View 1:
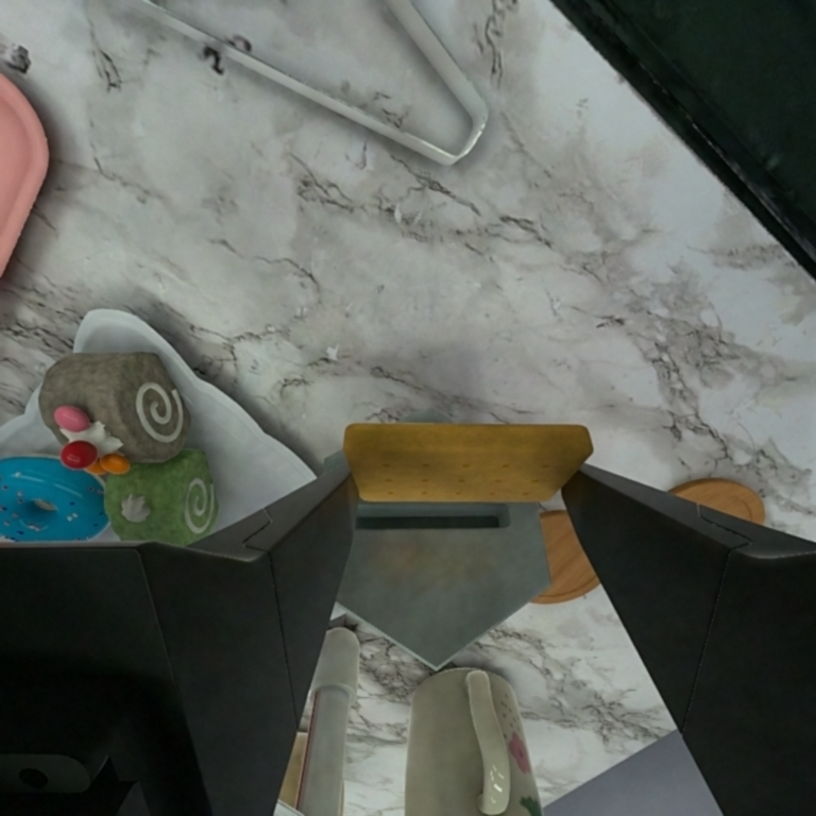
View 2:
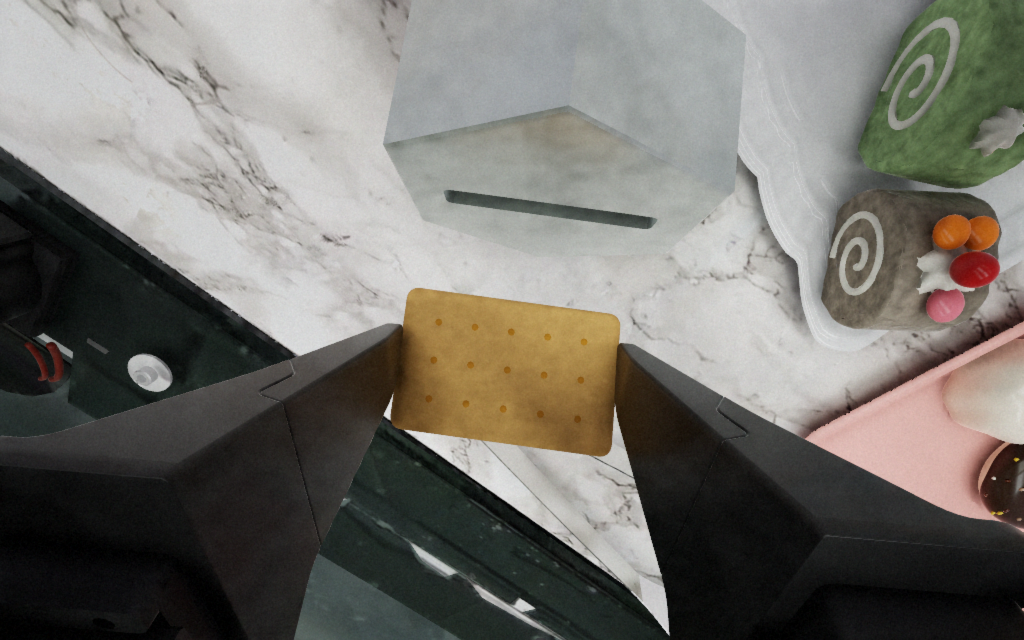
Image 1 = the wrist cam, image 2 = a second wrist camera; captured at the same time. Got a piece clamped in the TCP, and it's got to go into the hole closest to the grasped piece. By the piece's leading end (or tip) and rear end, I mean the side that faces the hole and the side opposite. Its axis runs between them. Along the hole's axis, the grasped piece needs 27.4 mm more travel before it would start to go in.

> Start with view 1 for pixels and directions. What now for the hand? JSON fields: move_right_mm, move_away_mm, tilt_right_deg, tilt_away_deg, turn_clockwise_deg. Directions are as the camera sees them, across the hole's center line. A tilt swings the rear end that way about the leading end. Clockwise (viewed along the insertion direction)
{"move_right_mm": -5.3, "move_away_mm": -2.3, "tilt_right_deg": 1, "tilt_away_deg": -1, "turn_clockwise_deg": -1}
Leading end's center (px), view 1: (454, 491)
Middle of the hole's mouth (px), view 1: (429, 516)
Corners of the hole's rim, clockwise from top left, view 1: (349, 504), (508, 503), (511, 528), (348, 530)
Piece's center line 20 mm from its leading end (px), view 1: (463, 464)
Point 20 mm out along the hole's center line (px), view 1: (434, 499)
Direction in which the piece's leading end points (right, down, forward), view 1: [-0.01, 0.53, 0.85]
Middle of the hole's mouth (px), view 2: (548, 209)
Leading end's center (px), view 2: (514, 301)
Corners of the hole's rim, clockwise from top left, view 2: (442, 188), (659, 218), (649, 229), (446, 202)
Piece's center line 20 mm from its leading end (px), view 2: (504, 375)
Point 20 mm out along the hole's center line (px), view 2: (539, 278)
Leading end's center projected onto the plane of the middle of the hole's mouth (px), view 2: (528, 207)
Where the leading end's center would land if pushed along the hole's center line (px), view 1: (445, 515)
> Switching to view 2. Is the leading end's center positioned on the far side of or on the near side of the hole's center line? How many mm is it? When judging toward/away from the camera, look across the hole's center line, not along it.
0 mm
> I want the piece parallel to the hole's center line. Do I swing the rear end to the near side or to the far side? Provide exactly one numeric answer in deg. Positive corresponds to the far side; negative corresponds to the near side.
-1
